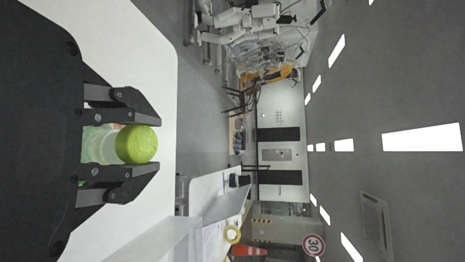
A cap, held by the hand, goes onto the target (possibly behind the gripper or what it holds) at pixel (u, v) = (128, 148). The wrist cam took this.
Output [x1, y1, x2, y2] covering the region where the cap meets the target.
[100, 100, 200, 200]
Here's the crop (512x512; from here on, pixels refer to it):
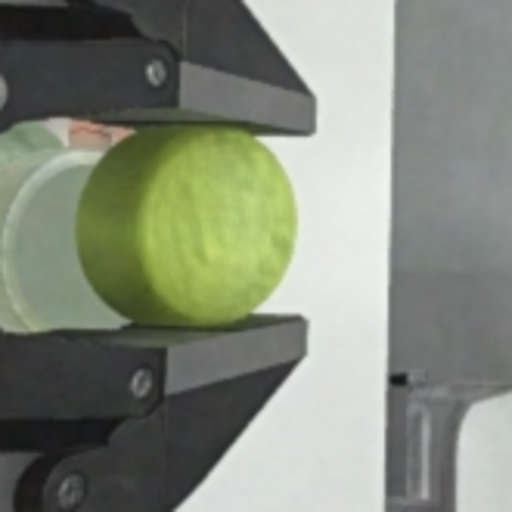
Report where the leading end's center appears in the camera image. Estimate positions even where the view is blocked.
(171, 225)
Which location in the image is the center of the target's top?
(145, 247)
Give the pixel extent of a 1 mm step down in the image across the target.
6.6
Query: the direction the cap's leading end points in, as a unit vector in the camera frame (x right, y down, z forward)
[-0.92, 0.03, 0.38]
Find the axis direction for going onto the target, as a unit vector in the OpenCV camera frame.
[-0.98, 0.04, 0.22]
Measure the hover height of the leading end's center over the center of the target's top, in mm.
2.8
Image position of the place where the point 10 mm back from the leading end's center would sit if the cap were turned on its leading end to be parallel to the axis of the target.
(228, 223)
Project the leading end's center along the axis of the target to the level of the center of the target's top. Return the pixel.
(156, 225)
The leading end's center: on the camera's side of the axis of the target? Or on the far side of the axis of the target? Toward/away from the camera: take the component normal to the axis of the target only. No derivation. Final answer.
far side
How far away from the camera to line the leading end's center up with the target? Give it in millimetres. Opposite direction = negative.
-2.1
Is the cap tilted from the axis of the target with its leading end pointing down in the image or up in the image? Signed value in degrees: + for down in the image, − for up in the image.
-1
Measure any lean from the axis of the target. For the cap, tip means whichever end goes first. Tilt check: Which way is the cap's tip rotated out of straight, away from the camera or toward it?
The tip is rotated 10° away from the camera.
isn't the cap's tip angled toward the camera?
no
